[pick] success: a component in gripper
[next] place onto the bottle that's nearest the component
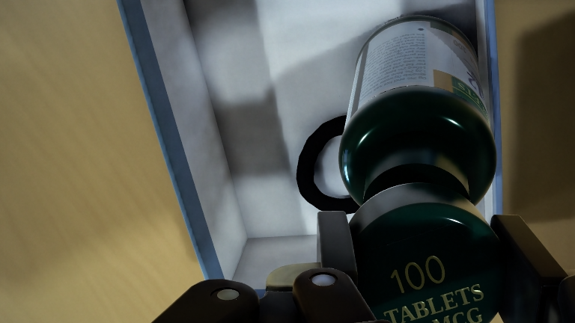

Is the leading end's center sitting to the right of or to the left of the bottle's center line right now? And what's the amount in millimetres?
left, 0.2 mm

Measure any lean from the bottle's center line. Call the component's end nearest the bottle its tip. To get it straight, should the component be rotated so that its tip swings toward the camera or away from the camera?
Toward the camera

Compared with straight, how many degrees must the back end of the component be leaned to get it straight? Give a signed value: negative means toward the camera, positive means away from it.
+14°

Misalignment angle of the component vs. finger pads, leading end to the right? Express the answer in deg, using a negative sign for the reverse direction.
+1

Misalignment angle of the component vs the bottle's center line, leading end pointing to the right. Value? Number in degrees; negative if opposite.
-8

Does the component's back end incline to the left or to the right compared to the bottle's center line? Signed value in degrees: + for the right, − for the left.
+8
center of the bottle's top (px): (415, 208)
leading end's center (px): (415, 251)
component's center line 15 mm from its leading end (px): (424, 278)
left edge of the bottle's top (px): (362, 208)
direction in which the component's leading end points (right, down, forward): [0.04, -0.29, 0.96]
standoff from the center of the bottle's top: 20.0 mm
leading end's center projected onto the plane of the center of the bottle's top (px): (415, 209)
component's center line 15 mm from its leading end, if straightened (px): (415, 290)
